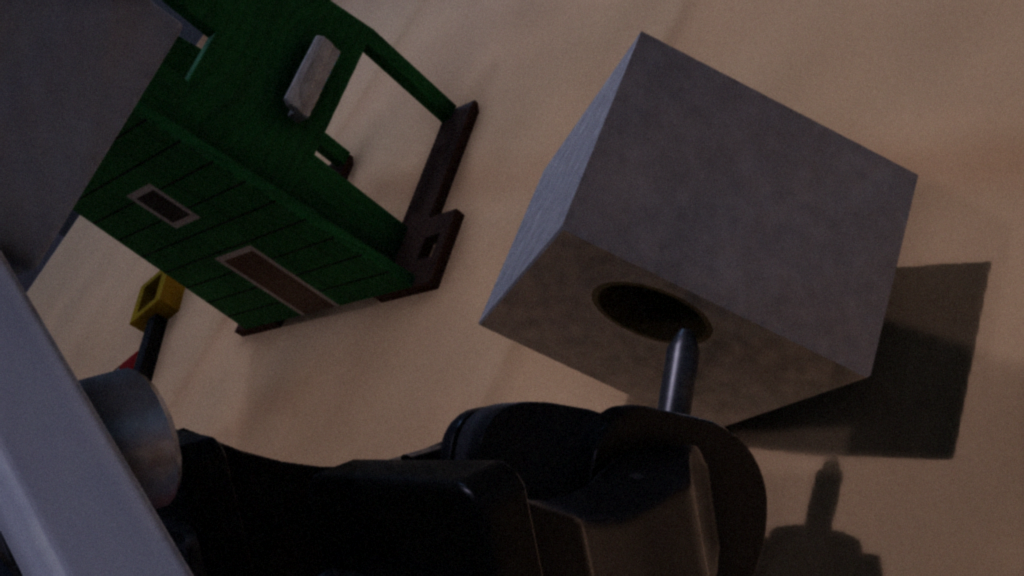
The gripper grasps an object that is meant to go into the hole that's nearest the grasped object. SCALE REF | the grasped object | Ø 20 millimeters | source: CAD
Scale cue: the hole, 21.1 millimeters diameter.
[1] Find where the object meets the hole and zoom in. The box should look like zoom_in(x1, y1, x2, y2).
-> zoom_in(580, 200, 890, 510)
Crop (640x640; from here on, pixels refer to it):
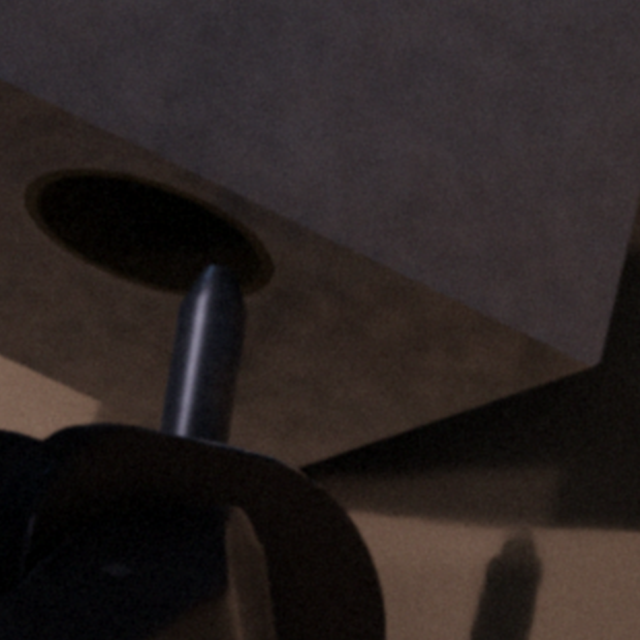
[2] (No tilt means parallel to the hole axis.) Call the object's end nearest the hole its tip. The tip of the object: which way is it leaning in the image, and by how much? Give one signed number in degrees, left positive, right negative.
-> 9°
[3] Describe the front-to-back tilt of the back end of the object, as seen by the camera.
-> Leaning away from the camera
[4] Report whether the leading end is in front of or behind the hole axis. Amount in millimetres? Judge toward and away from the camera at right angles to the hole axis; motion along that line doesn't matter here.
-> 2 mm in front
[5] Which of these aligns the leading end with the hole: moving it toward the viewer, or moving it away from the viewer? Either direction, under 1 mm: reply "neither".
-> away
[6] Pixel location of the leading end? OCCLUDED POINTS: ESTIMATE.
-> [220, 267]
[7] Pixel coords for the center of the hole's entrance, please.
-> [146, 236]
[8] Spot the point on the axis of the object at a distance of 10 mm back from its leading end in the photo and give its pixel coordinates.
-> [203, 375]
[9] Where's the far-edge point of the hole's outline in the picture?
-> [134, 278]
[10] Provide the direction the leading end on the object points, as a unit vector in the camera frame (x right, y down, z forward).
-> [0.20, -0.94, 0.28]
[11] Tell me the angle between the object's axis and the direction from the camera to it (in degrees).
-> 74
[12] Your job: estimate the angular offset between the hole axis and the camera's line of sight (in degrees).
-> 66
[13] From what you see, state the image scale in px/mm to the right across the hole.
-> 11.1
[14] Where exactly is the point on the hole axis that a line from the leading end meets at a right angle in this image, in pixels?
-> [141, 250]
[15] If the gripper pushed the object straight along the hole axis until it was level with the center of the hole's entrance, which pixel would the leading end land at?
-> [225, 252]
